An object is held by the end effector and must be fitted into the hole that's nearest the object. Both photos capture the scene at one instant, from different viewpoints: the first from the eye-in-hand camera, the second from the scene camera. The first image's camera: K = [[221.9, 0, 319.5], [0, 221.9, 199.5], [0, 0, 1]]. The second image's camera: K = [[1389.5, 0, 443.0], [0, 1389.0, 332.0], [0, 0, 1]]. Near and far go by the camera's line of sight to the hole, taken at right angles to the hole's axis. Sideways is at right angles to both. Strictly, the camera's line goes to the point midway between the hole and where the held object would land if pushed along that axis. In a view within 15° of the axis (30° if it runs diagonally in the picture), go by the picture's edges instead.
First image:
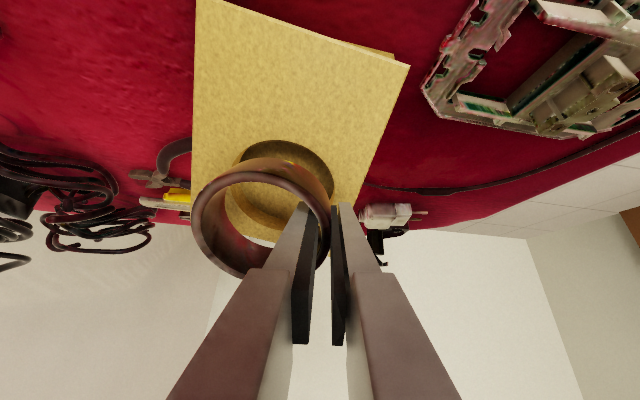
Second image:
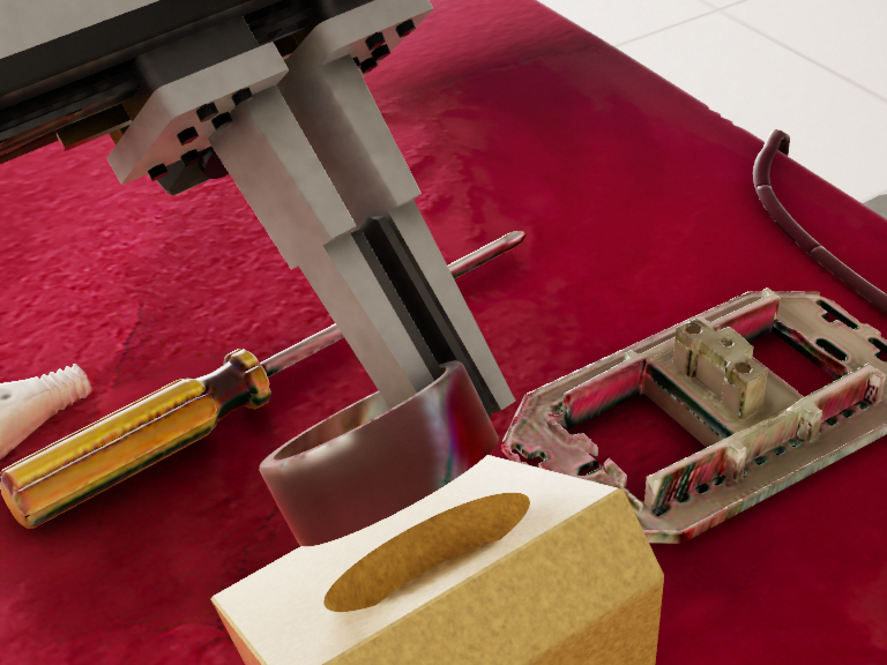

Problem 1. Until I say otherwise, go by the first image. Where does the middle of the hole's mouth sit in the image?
(282, 189)

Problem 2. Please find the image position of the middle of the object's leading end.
(273, 210)

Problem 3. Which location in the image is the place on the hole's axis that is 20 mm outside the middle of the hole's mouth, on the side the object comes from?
(271, 211)

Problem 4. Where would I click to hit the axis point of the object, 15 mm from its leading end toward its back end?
(262, 230)

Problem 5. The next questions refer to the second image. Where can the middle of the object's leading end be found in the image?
(398, 489)

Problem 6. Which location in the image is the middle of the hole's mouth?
(426, 549)

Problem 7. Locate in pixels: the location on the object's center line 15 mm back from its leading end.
(364, 422)

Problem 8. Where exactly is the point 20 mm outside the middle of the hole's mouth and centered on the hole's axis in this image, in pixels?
(382, 462)

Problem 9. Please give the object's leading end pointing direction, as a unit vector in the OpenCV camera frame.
[0.45, 0.89, 0.09]

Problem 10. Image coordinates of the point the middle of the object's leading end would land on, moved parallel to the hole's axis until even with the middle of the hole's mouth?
(430, 551)

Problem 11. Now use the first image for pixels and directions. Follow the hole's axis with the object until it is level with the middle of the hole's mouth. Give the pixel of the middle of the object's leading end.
(280, 194)

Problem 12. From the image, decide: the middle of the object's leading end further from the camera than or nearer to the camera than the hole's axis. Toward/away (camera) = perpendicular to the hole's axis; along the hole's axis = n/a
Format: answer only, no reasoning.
Further

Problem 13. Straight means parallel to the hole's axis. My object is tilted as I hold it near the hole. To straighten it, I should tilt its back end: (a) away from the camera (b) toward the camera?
a

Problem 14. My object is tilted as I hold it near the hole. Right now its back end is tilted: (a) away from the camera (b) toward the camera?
b
